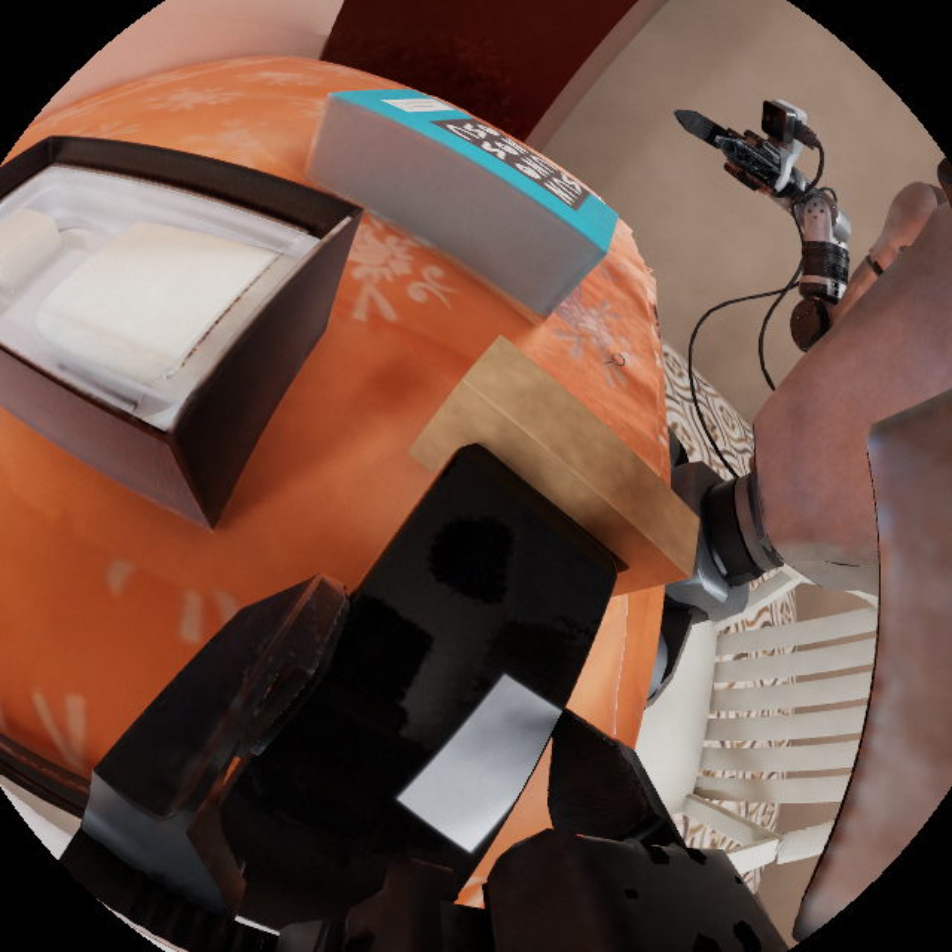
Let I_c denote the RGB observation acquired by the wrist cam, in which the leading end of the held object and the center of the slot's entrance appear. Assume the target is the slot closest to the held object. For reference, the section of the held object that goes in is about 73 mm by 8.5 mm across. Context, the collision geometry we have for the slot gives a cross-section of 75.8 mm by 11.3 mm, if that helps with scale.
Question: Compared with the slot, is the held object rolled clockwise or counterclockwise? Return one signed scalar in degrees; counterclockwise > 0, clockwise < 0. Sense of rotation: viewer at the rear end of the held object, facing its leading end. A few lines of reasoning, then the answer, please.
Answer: Across its leading end, its midline runs from (473, 443) to (610, 561)
Matched to the slot, that would run from (472, 444) to (611, 561)
So it's rolled about 1° clockwise
So: -1

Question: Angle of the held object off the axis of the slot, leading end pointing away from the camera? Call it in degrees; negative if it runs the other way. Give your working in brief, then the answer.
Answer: Leading end at (547, 507)
50 mm back along its center line: (478, 638)
If it were straight, that would be at (486, 640)
The difference has a component of 1.7 px away from the camera
At about 0.88 px/mm, that's 1.7 / 0.88 = 1.9 mm
Its rear end leans asin(1.9 / 50) = 2° that way, so its leading end points towards the camera
So: -2

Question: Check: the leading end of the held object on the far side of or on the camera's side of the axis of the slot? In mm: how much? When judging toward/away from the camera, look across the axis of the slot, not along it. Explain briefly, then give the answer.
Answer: Leading end at (547, 507), slot at (551, 515)
Gap along the axis ≈ 1.2 mm
Pushed straight in, it lands at (549, 504)
Its miss has a component of 9.0 px towards the camera
Scale that way ≈ 1.7 px/mm
Offset = 9.0 / 1.7 = 5.3 mm
So: 5.3 mm to the camera's side

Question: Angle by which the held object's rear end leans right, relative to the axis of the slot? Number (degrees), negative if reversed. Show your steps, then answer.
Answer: Leading end at (547, 507)
50 mm back along its center line: (478, 638)
If it were straight, that would be at (486, 640)
The difference has a component of 7.2 px left
At about 3.58 px/mm, that's 7.2 / 3.58 = 2.0 mm
Its rear end leans asin(2.0 / 50) = 2° that way, so its leading end points right
So: -2

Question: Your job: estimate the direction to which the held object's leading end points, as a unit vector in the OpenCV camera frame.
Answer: [0.47, -0.70, 0.54]

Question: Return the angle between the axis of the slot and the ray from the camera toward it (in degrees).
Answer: 55

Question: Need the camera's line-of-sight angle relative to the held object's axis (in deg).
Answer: 56
